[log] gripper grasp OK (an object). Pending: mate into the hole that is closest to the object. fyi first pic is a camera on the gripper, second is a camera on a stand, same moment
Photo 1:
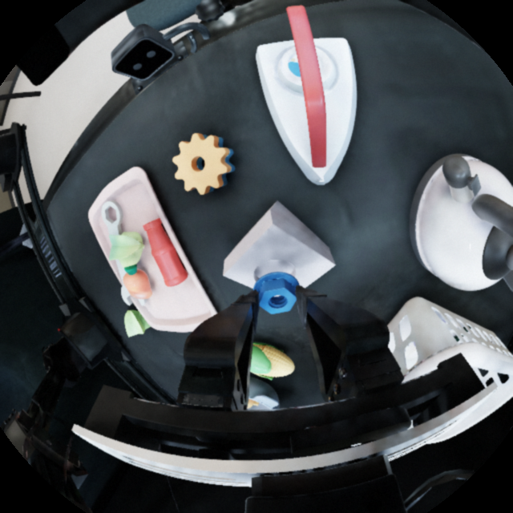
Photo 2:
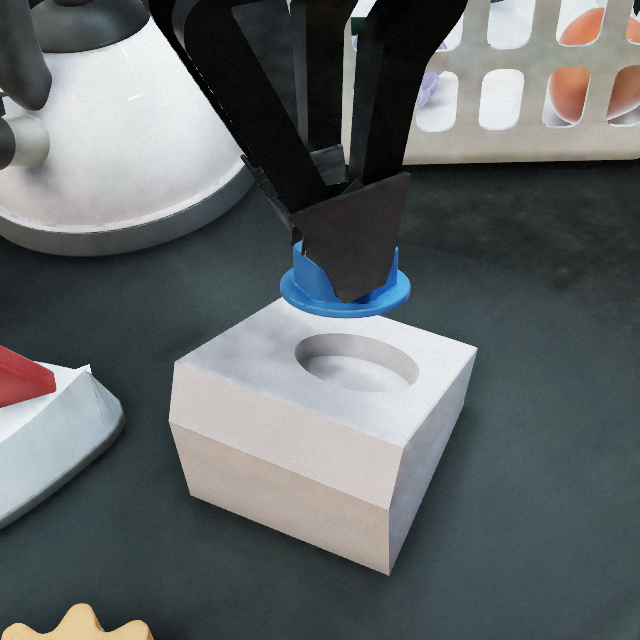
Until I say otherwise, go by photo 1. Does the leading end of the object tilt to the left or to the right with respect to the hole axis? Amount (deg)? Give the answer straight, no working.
0°
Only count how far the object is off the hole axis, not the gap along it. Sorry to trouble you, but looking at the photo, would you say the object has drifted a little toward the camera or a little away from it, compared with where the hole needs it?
toward
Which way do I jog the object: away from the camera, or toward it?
away
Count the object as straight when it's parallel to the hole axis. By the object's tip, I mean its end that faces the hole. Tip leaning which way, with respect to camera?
Away from the camera.
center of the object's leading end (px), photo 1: [276, 289]
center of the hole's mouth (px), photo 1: [274, 274]
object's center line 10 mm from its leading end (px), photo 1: [277, 299]
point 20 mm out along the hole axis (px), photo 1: [277, 294]
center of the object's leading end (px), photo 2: [344, 290]
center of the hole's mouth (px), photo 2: [357, 360]
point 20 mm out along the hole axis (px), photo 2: [370, 294]
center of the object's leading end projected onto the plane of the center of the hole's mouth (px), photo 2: [331, 362]
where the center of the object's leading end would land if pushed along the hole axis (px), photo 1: [273, 268]
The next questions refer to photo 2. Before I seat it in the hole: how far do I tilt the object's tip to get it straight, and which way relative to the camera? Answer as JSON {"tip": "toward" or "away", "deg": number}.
{"tip": "toward", "deg": 5}
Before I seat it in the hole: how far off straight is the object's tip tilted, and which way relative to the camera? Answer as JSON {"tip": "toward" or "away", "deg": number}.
{"tip": "away", "deg": 5}
